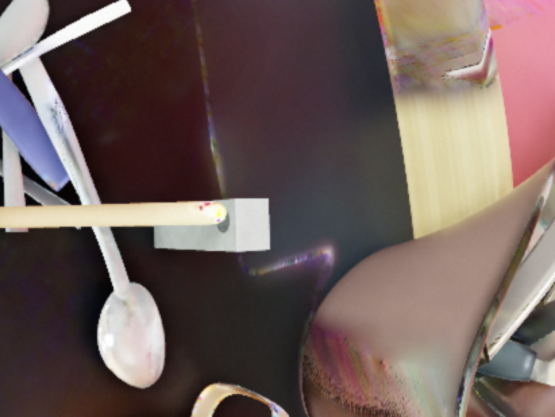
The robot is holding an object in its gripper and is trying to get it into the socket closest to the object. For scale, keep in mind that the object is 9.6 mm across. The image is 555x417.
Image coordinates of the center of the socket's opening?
(222, 220)
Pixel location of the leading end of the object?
(224, 212)
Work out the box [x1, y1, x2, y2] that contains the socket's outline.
[216, 208, 229, 232]
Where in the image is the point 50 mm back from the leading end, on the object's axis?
(109, 215)
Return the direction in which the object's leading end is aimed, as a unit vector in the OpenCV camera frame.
[0.91, -0.01, 0.41]
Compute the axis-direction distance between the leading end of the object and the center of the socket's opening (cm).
0.46 cm
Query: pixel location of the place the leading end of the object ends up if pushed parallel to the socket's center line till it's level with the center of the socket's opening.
(234, 212)
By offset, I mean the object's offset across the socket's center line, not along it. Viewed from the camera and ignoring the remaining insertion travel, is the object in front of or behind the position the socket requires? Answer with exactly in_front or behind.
in_front
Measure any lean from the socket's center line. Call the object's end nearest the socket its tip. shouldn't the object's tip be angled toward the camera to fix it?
no
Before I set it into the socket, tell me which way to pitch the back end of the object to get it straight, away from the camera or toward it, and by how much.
Toward the camera by 3°
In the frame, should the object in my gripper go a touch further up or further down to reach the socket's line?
down
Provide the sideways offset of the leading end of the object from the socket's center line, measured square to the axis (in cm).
0.94 cm
